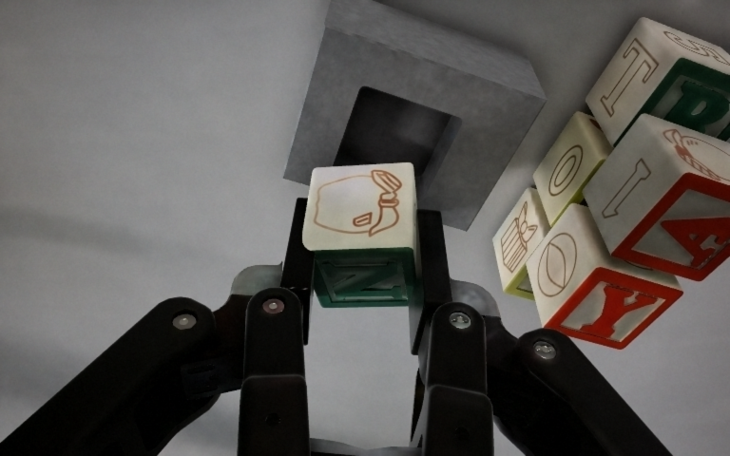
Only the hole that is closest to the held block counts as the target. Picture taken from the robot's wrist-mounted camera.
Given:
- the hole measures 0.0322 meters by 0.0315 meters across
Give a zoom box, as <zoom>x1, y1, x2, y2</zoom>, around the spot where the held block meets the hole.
<zoom>230, 30, 550, 350</zoom>
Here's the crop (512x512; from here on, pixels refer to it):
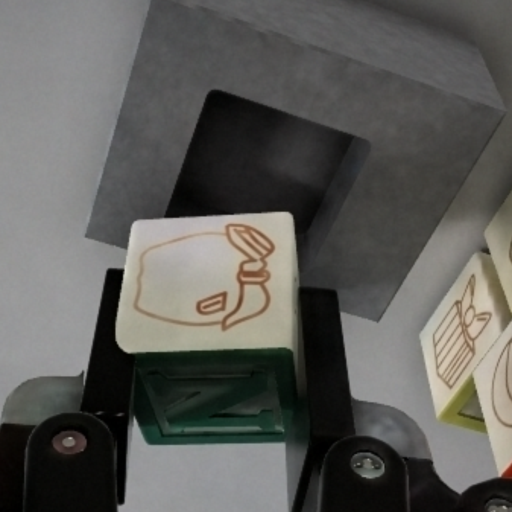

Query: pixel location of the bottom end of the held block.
(221, 267)

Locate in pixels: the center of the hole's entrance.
(262, 188)

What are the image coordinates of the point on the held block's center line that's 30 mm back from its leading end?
(213, 400)

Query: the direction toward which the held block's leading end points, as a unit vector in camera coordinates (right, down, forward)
[0.05, -0.80, 0.60]

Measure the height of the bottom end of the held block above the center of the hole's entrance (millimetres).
7.5 mm

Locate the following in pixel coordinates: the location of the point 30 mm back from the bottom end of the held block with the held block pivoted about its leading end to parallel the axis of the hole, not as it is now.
(214, 377)

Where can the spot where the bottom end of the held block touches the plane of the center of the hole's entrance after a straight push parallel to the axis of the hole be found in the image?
(223, 244)

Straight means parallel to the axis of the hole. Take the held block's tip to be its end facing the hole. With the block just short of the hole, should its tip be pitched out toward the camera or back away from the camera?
Back away from the camera

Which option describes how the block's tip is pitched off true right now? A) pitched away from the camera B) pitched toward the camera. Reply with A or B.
B

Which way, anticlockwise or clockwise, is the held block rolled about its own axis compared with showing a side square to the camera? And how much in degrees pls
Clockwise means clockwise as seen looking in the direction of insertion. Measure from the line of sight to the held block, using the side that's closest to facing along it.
anticlockwise, 10°

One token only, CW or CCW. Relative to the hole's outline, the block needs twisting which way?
CW

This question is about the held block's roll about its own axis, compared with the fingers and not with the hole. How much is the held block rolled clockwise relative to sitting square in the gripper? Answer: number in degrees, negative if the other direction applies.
-13

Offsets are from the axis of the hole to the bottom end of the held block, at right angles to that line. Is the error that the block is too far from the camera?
Yes

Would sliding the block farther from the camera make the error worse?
Yes

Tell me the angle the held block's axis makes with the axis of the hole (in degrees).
12°
